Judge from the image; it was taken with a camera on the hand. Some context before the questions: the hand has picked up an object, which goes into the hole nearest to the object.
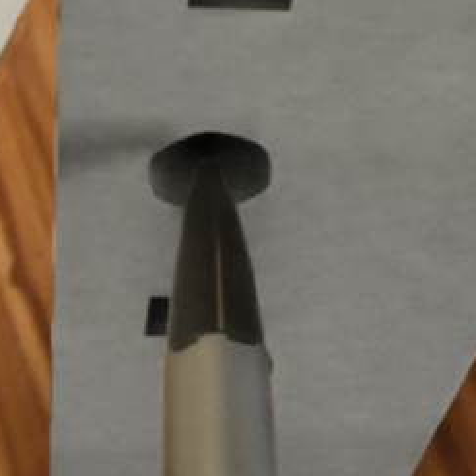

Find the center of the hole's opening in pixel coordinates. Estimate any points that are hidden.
x=210, y=173

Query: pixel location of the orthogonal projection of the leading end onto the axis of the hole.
x=211, y=203

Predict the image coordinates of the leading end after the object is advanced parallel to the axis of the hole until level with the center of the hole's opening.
x=206, y=131

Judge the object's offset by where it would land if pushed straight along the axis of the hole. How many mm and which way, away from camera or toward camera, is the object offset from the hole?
6.3 mm toward the camera.

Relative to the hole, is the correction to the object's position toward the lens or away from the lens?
Away from the lens

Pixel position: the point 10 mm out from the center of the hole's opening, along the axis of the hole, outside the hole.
x=215, y=269

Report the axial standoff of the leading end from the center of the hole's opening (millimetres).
3.3 mm

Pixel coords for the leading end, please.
x=208, y=161

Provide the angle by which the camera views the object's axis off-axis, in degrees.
54°

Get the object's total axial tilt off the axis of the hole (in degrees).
1°
